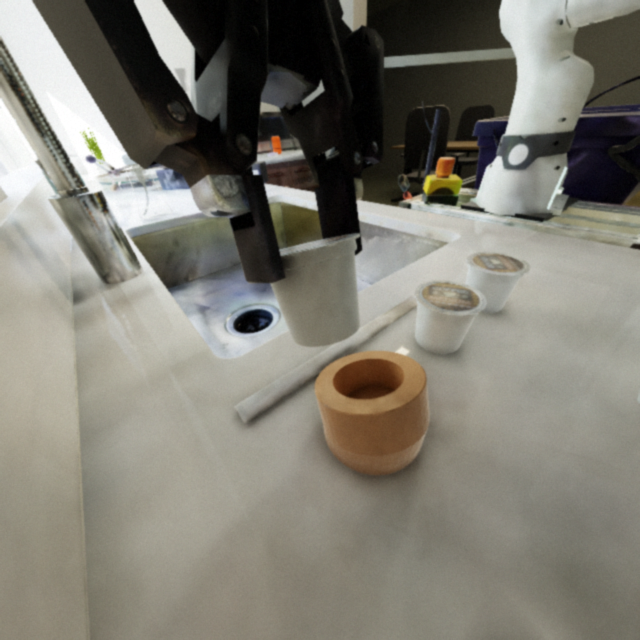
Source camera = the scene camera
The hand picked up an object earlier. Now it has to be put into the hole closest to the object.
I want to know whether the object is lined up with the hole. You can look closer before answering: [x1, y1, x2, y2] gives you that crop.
[190, 240, 460, 510]
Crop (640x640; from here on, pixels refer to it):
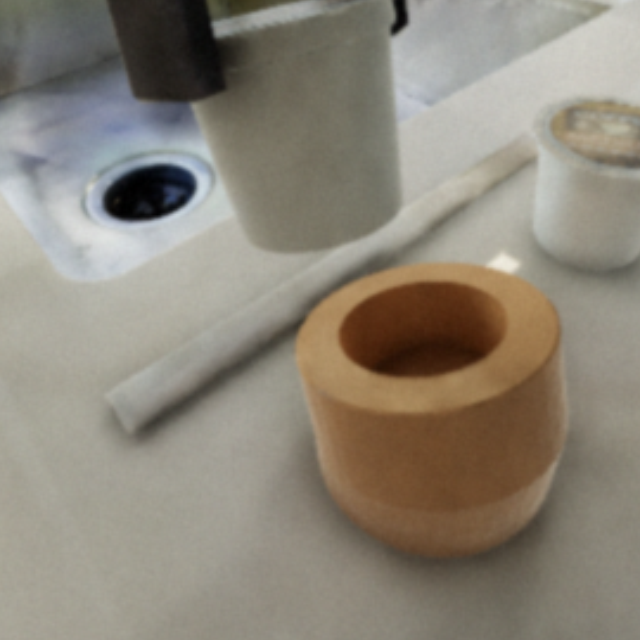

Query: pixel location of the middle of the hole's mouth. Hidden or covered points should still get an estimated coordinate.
x=420, y=323

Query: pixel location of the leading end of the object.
x=322, y=216

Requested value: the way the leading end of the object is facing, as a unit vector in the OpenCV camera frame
[0.22, 0.92, 0.34]

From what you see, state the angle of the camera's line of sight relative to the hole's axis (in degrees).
57 degrees

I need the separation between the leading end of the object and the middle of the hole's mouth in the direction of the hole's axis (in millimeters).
34.4 mm

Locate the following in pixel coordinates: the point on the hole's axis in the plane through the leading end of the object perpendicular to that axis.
x=398, y=195

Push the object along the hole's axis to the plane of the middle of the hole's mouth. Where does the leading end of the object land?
x=351, y=345

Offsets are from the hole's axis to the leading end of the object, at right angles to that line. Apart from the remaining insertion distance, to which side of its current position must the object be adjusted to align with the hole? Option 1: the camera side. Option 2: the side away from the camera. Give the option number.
2

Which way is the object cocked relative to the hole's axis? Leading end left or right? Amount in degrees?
0 degrees

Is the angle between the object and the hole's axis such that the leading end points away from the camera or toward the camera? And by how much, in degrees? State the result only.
away, 1 degree
